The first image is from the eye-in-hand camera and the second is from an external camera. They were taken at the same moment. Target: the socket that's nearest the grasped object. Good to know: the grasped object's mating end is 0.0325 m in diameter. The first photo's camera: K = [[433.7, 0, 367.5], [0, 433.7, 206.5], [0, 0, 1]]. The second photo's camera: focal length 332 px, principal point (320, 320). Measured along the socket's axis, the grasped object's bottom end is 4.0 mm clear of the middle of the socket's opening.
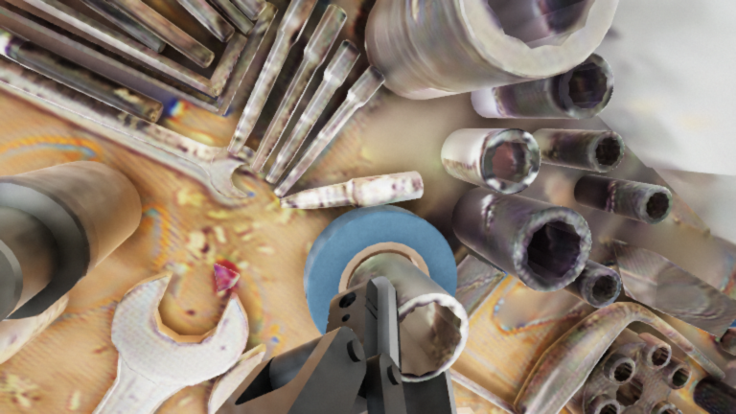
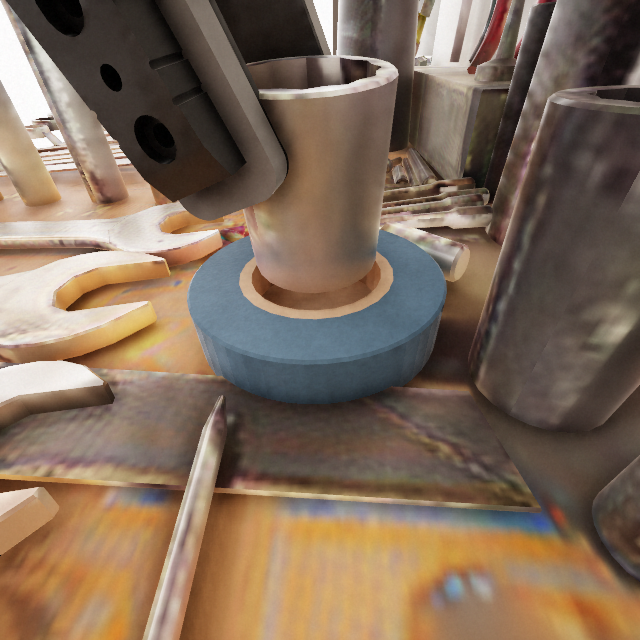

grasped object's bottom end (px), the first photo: (383, 288)
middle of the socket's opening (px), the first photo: (385, 287)
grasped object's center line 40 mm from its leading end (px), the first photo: (425, 339)
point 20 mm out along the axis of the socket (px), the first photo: (399, 306)
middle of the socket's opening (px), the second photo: (316, 271)
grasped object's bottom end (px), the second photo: (315, 253)
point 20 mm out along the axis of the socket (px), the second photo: (312, 197)
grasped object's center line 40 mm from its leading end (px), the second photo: (304, 73)
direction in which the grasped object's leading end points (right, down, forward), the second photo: [0.04, 0.69, 0.72]
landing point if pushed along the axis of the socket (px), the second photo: (316, 266)
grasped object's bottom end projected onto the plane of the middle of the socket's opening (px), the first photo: (381, 284)

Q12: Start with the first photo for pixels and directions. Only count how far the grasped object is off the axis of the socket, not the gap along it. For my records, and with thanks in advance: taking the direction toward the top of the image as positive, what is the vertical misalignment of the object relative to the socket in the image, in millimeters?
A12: +1.7 mm

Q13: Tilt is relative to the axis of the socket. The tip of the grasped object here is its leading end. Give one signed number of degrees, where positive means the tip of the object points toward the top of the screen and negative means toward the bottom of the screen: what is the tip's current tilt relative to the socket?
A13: 5

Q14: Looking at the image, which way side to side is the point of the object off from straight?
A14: Left

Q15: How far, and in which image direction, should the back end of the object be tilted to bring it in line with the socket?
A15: 5° to the left

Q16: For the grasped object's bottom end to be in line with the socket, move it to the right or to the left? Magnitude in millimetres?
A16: right, 2.0 mm

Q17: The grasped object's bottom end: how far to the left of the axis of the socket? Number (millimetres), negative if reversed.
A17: 2.0

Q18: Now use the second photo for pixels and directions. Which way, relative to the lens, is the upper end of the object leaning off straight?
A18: Toward the lens

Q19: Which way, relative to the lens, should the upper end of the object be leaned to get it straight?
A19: Away from the lens
